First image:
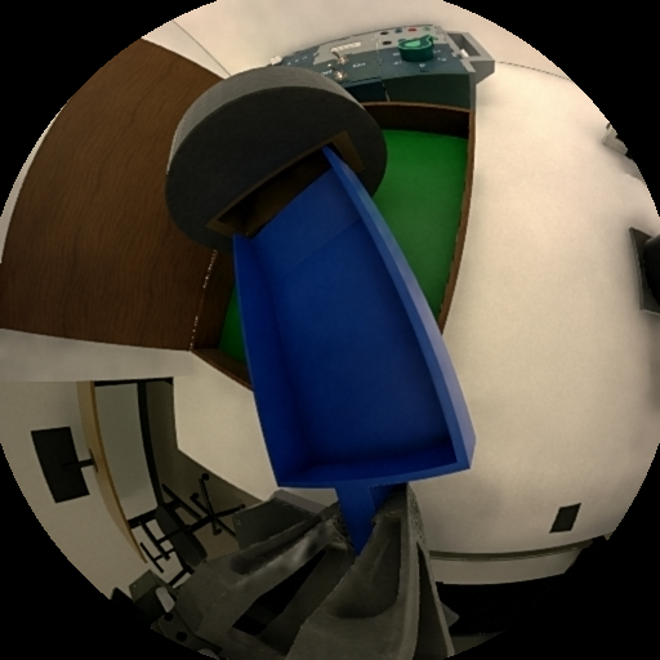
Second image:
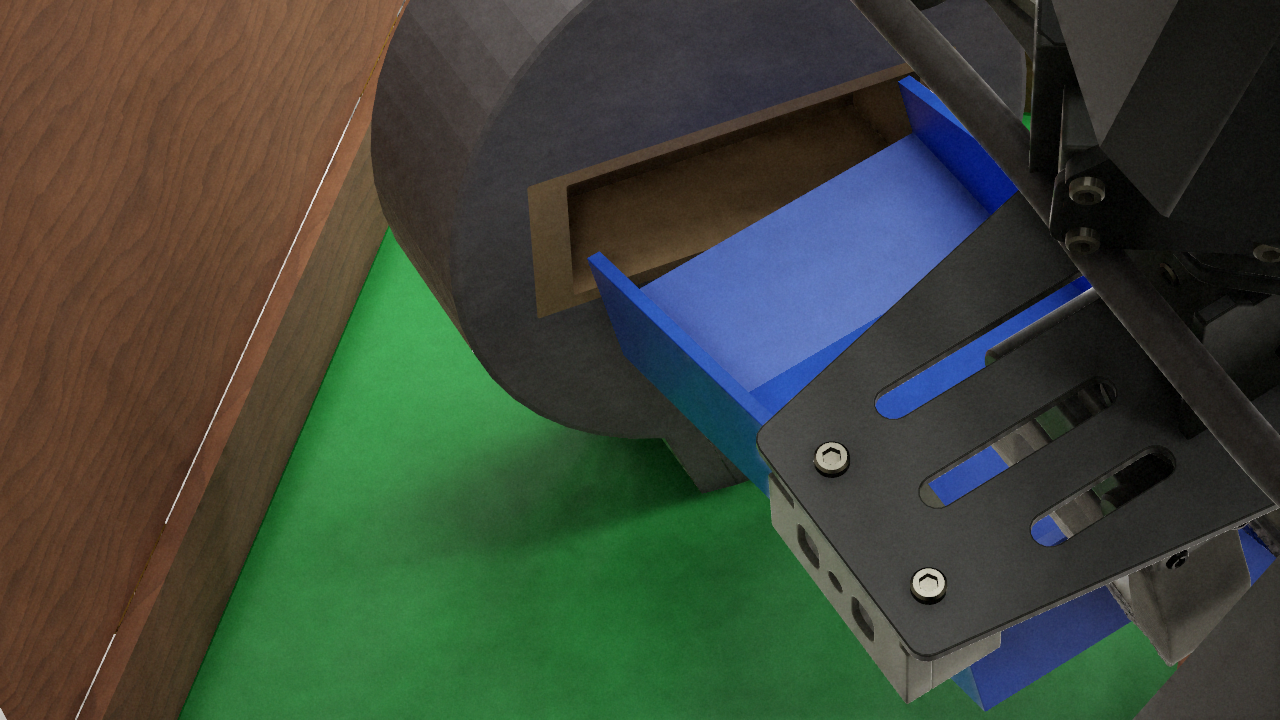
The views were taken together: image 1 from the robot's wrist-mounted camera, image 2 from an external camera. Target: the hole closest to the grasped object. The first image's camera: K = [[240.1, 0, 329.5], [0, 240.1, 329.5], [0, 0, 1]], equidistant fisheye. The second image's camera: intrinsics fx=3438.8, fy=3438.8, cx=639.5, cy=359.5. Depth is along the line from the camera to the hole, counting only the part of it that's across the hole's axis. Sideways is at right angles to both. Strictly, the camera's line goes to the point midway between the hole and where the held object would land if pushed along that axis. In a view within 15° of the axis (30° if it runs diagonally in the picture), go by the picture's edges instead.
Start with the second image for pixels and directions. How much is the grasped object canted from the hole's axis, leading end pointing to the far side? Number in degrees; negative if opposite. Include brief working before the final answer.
If it were straight, the grasped object would be seen about 46° from end-on
It's seen about 39° from end-on
Its rear end leans 46 - 39 = 7° to the near side, so its leading end points to the far side
So: 7

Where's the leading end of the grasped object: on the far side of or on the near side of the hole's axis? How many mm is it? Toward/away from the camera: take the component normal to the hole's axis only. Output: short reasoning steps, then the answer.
The second image: leading end at (766, 214), hole at (747, 181)
The first image: leading end at (289, 203), hole at (282, 192)
Let g be the gap along the axis, d the offset away from the second image's camera, and s the offset to the right in the second image
s ≈ -1.4 mm
In the second image it looks 7.7 mm out along the axis: 0.71 g + 0.7 d = 7.7
In the first image it looks 1.9 mm across the axis (right is positive): 0.77 d + 0.63 s = 1.9
Solving: g = 7.3 mm, d = 3.6 mm
So: far side, 3.6 mm

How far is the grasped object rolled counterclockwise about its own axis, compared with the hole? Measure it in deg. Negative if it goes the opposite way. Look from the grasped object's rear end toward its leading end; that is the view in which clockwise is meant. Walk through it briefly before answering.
Across its leading end, its midline runs from (604, 307) to (924, 124)
Matched to the hole, that would run from (597, 276) to (930, 155)
So it's rolled about 11° counterclockwise
So: 11

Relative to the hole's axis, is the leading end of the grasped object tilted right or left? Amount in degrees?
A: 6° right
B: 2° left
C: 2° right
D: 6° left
D
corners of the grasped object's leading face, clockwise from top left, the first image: (232, 236), (326, 145), (354, 173), (264, 249)
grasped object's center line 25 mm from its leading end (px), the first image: (297, 231)
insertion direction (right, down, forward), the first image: [-0.31, -0.93, 0.17]
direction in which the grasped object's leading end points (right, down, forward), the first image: [-0.27, -0.90, 0.33]
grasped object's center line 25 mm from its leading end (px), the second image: (826, 266)
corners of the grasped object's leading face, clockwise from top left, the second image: (586, 257), (909, 74), (938, 173), (623, 355)
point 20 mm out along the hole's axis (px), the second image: (793, 236)
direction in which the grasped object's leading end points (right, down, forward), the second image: [-0.45, -0.44, 0.77]
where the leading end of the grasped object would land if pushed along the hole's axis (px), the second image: (750, 195)
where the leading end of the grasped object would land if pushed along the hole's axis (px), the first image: (286, 195)

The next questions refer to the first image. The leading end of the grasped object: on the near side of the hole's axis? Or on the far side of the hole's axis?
far side

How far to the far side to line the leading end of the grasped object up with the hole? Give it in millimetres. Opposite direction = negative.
-3.4

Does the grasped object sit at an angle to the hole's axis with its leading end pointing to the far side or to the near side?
far side
